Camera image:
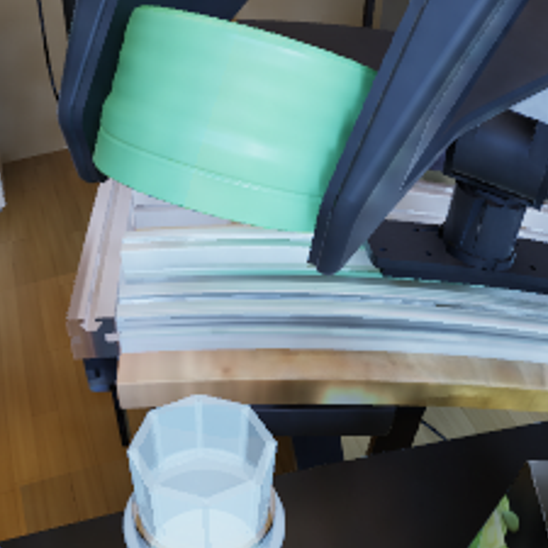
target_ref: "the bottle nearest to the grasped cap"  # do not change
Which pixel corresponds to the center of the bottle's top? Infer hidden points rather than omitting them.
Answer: (202, 446)
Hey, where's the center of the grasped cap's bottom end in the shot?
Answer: (217, 182)
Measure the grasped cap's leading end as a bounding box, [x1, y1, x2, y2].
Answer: [92, 146, 335, 234]
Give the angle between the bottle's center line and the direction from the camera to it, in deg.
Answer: 40
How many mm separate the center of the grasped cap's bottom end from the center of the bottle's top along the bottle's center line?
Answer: 36.6 mm
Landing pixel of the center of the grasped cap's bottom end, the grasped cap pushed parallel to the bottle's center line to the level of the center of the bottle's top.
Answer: (218, 418)
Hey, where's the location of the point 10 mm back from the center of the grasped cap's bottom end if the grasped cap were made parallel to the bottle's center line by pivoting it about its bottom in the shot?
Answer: (217, 93)
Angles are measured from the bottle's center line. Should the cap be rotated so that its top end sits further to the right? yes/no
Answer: no
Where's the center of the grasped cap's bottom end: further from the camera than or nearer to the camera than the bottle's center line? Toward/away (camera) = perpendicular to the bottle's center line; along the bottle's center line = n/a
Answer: Further
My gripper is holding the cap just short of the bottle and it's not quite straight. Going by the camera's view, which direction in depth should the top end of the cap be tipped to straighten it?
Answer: Toward the camera
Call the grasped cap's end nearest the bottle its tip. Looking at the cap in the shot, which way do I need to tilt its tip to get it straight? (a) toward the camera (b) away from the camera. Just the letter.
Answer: b
